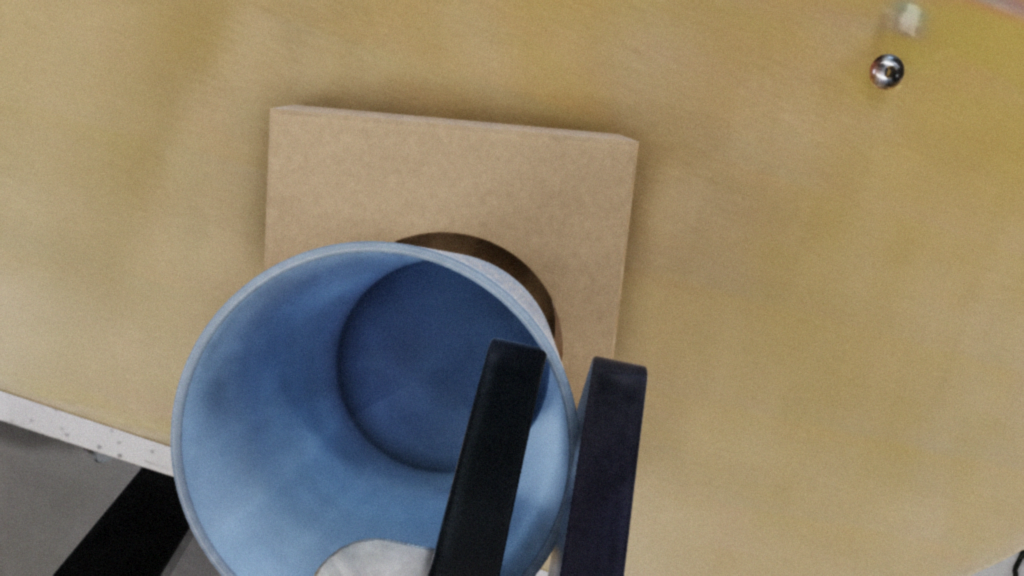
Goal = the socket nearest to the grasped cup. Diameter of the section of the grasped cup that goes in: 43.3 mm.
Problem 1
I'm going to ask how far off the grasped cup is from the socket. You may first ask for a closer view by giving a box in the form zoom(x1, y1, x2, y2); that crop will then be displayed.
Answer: zoom(110, 36, 650, 576)
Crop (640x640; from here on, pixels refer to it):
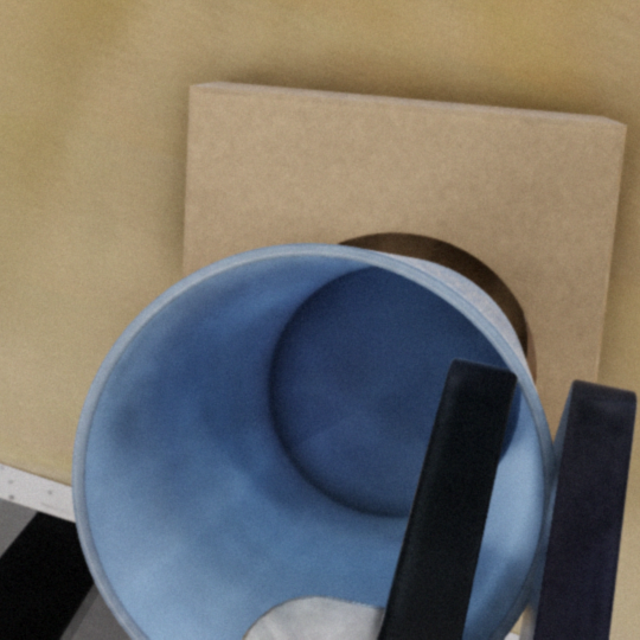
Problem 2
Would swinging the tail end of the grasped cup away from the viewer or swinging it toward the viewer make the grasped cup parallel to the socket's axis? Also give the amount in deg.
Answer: away, 8°
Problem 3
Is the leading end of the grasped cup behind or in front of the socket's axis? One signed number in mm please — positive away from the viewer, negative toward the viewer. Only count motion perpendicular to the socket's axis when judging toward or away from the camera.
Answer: 0.1
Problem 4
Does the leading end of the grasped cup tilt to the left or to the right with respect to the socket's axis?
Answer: right
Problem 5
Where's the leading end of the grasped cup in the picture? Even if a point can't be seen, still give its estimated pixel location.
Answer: (395, 389)
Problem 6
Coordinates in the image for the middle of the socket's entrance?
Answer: (395, 372)
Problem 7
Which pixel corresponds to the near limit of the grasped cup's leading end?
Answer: (409, 256)
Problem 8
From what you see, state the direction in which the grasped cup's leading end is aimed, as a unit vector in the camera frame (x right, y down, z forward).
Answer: [0.06, -0.07, 1.00]
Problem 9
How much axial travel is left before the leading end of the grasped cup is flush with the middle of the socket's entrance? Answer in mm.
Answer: 8.9 mm
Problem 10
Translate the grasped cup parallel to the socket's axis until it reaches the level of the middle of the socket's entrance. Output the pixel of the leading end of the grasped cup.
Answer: (397, 373)
